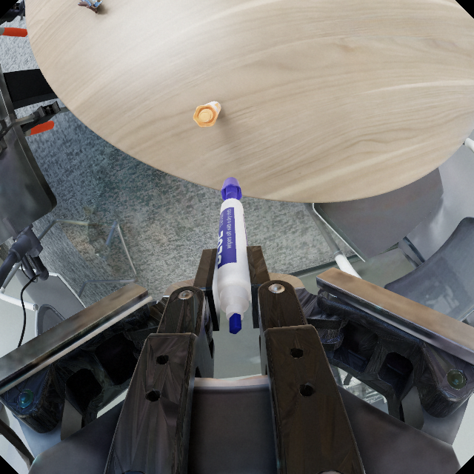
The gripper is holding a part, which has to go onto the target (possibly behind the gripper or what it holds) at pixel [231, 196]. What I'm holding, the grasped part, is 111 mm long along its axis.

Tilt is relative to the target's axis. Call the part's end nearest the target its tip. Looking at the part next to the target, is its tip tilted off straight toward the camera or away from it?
Its tip is tilted off away from the camera.
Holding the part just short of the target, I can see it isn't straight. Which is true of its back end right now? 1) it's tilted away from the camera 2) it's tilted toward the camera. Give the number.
2
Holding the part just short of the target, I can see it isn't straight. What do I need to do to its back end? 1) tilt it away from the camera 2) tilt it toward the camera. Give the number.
1
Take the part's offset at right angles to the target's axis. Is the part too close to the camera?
Yes.
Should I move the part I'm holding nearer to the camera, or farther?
I should move it farther.
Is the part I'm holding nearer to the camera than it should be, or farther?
It's nearer than it should be.
